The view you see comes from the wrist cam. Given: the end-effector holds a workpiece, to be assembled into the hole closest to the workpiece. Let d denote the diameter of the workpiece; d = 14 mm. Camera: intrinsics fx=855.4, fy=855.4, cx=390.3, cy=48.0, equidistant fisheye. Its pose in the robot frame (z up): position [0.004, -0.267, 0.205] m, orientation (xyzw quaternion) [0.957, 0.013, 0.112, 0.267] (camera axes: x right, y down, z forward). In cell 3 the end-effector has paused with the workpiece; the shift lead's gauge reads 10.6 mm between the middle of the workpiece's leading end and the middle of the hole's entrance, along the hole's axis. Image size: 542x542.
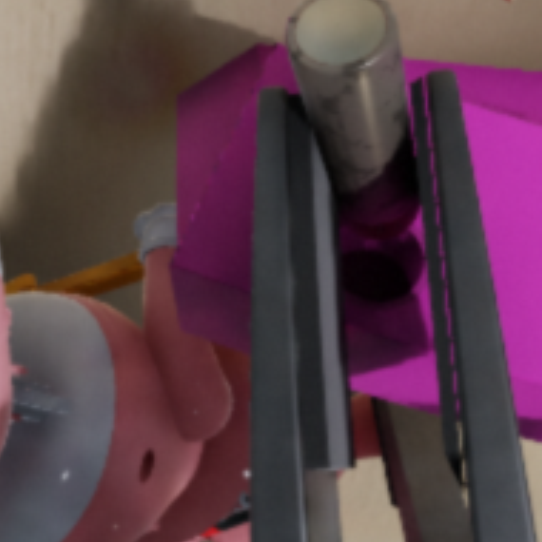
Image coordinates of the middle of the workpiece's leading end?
(380, 206)
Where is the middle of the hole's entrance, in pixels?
(376, 258)
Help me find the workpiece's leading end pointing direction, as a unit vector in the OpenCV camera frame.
[0.09, 0.59, 0.80]
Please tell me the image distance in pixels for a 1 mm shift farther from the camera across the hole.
4.9
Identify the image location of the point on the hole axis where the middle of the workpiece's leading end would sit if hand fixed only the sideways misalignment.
(385, 230)
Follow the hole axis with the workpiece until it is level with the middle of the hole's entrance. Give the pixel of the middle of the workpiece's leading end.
(372, 235)
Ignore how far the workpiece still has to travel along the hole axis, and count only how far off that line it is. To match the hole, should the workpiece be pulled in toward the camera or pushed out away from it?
Pulled in
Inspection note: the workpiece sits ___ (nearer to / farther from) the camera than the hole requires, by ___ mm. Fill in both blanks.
Farther from, 4.3 mm
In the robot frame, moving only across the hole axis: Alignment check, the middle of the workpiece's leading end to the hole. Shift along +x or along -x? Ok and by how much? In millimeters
0.0 mm
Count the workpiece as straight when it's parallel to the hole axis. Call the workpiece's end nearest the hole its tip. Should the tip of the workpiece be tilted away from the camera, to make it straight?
No
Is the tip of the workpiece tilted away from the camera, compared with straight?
Yes
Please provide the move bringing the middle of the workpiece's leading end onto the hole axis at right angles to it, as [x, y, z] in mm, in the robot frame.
[0.0, -1.5, 4.4]
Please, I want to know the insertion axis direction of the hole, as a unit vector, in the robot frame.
[0.00, -0.94, -0.33]
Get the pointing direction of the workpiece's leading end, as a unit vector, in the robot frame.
[0.24, -0.91, -0.35]
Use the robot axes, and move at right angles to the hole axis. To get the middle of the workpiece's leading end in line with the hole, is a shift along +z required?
Yes
